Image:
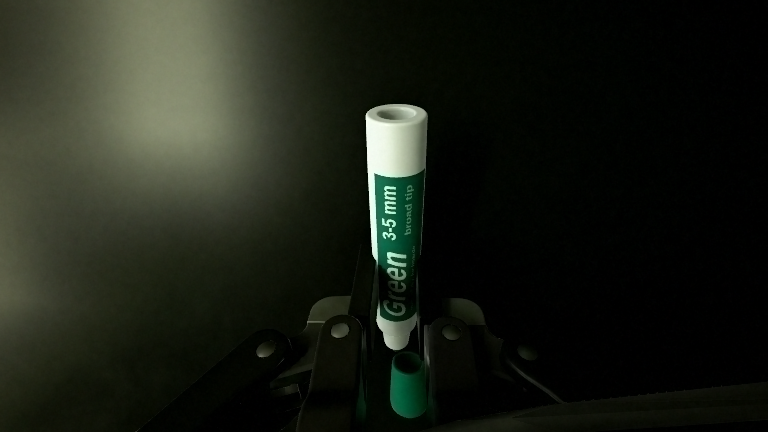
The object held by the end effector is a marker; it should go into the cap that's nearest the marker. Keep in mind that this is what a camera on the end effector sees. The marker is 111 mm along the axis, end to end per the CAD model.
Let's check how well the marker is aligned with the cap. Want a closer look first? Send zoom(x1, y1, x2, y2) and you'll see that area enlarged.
zoom(340, 260, 470, 390)
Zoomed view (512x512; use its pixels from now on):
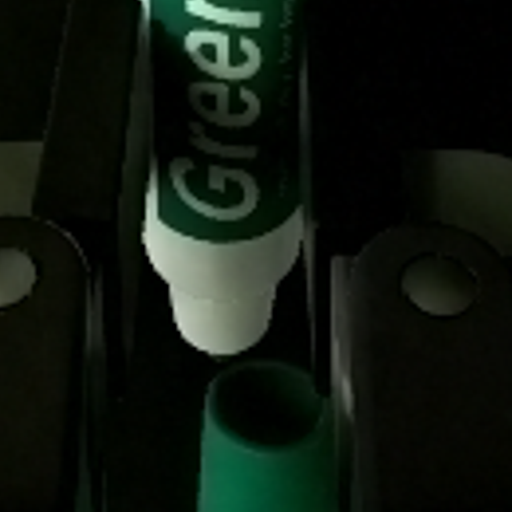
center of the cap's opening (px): [269, 401]
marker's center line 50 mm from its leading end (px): [221, 45]
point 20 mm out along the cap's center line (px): [271, 259]
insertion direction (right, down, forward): [0.01, 0.95, 0.30]
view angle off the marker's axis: 33°
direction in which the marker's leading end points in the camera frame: [0.02, 0.82, 0.58]
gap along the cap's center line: 7 mm
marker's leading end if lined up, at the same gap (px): [270, 351]
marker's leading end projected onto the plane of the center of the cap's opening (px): [222, 399]

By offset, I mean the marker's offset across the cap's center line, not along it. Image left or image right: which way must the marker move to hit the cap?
Image right

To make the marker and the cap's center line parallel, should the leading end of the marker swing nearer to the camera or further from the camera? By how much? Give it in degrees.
nearer, 18°

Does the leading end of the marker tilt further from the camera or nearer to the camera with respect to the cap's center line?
further

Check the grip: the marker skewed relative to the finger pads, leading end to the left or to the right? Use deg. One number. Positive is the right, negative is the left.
0
